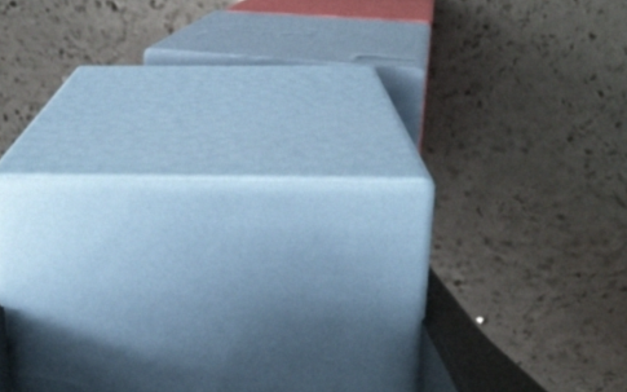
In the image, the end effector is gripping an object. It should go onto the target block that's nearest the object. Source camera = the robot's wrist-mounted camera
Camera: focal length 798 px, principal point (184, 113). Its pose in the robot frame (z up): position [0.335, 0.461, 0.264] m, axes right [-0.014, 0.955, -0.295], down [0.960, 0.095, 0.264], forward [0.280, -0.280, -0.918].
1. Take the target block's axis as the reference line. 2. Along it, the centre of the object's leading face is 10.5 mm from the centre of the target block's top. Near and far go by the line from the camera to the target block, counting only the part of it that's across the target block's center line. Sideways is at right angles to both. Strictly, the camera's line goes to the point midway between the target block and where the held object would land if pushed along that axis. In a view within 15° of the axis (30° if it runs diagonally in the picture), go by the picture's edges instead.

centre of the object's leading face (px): (224, 203)
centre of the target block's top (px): (271, 189)
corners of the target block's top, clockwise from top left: (141, 46), (428, 68), (401, 332), (142, 289)
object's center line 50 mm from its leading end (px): (209, 355)
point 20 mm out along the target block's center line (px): (250, 227)
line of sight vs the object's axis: 25 degrees
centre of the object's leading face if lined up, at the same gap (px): (260, 208)
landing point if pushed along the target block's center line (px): (237, 184)
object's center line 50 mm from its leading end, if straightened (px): (134, 335)
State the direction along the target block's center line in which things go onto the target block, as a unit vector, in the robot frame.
[0.00, 0.00, -1.00]
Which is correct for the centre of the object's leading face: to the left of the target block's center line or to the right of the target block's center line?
left
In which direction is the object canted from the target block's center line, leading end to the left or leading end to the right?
left
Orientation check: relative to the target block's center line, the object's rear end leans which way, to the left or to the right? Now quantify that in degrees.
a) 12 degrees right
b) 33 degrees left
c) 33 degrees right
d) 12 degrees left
a
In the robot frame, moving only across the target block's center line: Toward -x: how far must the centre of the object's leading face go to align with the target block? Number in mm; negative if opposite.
-0.1
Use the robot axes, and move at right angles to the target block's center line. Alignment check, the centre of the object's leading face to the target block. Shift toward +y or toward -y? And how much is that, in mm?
+y, 7.3 mm
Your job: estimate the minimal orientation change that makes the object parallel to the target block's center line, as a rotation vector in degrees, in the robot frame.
[12, -2, 0]
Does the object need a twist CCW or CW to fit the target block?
It needs a 2° twist CW.
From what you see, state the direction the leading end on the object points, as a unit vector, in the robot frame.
[-0.04, -0.21, -0.98]
